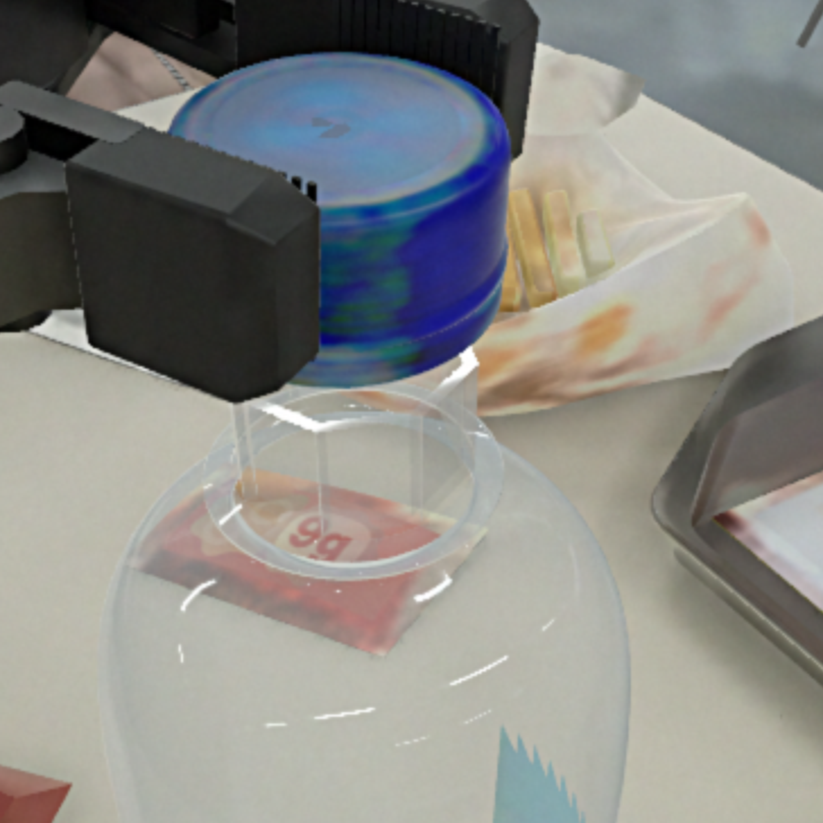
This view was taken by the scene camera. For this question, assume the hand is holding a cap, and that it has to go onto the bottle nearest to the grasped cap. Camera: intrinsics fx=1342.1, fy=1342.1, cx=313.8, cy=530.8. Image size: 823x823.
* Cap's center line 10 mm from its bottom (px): (337,196)
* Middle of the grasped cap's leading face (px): (337,288)
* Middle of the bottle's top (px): (346,352)
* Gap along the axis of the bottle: 0.8 cm
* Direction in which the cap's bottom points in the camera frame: [0.02, 0.70, 0.71]
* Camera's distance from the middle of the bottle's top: 13.6 cm
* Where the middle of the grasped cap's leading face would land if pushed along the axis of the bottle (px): (341,352)
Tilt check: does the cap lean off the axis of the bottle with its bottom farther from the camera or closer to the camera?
Farther
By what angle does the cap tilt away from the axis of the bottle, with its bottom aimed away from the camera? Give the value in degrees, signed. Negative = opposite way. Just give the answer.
3
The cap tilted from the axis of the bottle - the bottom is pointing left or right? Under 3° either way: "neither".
neither
